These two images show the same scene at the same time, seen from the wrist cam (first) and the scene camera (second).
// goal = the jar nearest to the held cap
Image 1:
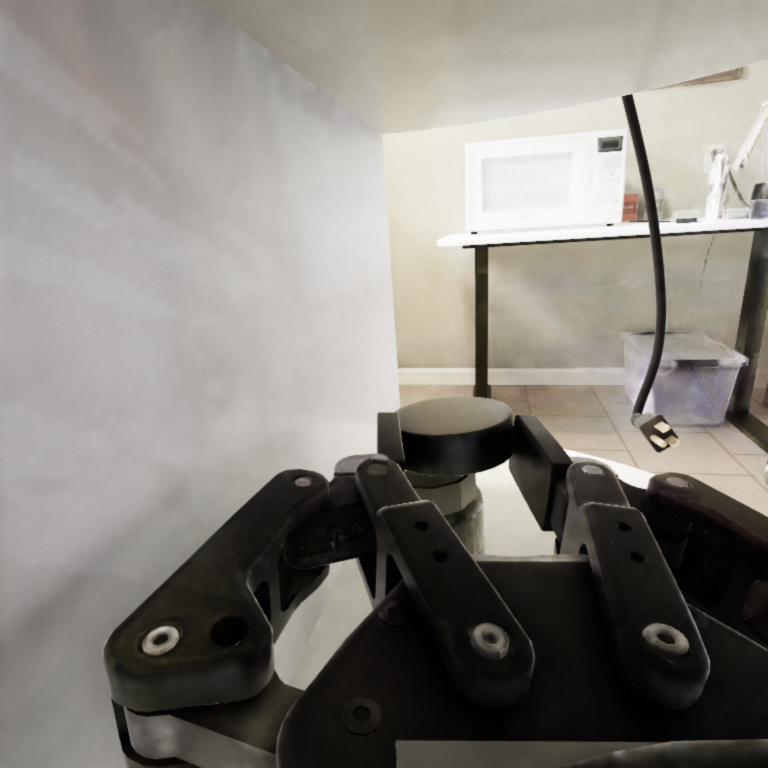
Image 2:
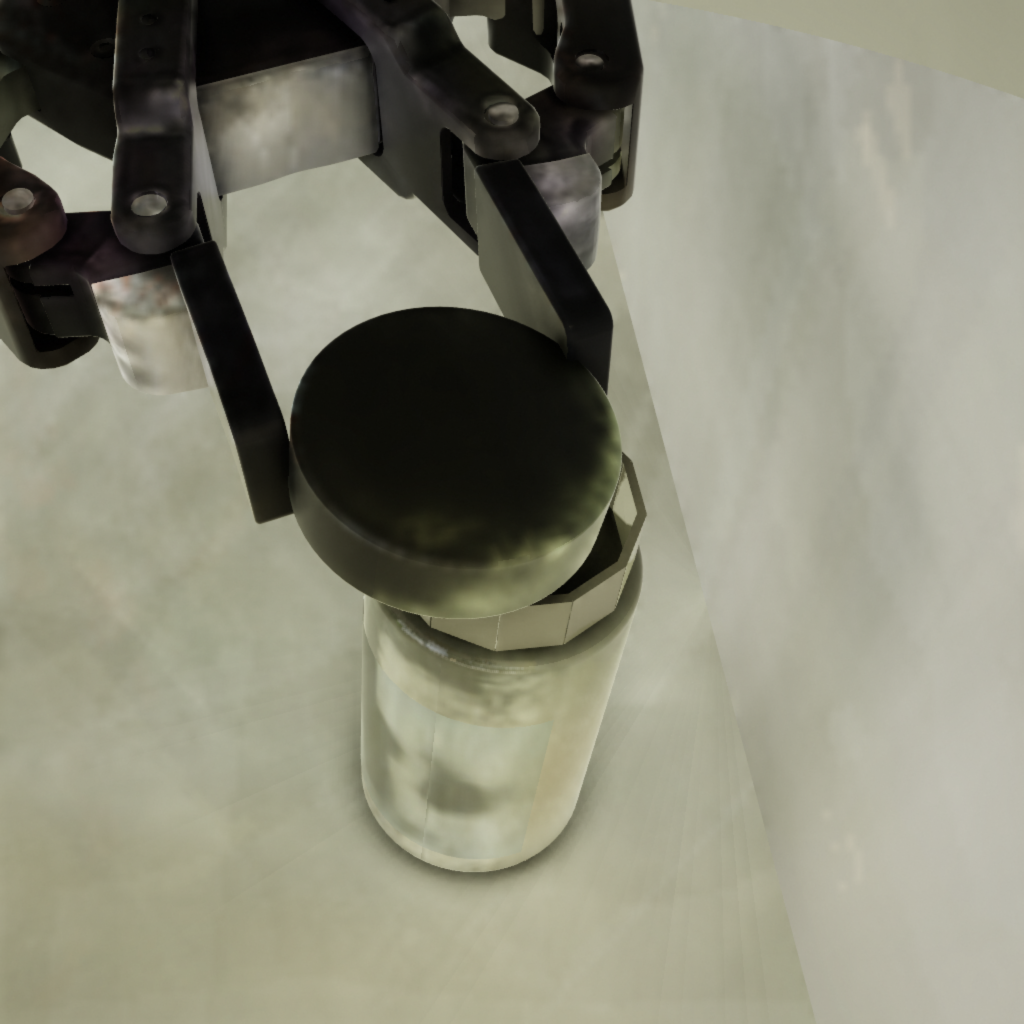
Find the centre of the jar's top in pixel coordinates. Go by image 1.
[423, 462]
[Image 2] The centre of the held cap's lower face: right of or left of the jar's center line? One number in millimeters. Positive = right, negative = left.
-10
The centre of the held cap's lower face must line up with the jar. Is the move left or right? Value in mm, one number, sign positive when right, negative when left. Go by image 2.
10
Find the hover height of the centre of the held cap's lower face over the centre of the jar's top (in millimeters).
5
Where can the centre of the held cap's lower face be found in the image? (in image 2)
[447, 487]
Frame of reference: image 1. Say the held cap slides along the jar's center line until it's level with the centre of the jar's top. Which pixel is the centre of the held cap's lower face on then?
[451, 462]
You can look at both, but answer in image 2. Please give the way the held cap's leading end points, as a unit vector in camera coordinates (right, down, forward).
[-0.16, 0.56, 0.82]
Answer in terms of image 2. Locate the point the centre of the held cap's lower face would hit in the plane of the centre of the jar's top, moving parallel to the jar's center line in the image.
[445, 506]
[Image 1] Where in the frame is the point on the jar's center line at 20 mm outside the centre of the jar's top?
[421, 411]
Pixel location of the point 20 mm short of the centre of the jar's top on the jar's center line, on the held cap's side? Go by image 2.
[528, 405]
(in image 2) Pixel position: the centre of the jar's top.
[514, 496]
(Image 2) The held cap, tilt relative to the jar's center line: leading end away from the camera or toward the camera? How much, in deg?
2° away
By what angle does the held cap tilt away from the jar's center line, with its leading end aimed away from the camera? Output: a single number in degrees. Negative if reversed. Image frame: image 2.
2
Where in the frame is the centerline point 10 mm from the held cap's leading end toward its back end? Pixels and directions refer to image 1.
[449, 425]
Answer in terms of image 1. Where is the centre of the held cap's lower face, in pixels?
[451, 450]
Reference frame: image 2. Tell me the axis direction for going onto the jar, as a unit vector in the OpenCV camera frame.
[-0.09, 0.60, 0.80]
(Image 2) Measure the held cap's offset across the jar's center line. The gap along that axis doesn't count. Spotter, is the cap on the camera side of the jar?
Yes
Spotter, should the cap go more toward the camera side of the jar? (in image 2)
No
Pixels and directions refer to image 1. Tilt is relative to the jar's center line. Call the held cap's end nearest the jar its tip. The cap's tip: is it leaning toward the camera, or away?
toward
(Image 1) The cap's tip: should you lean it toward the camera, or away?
away
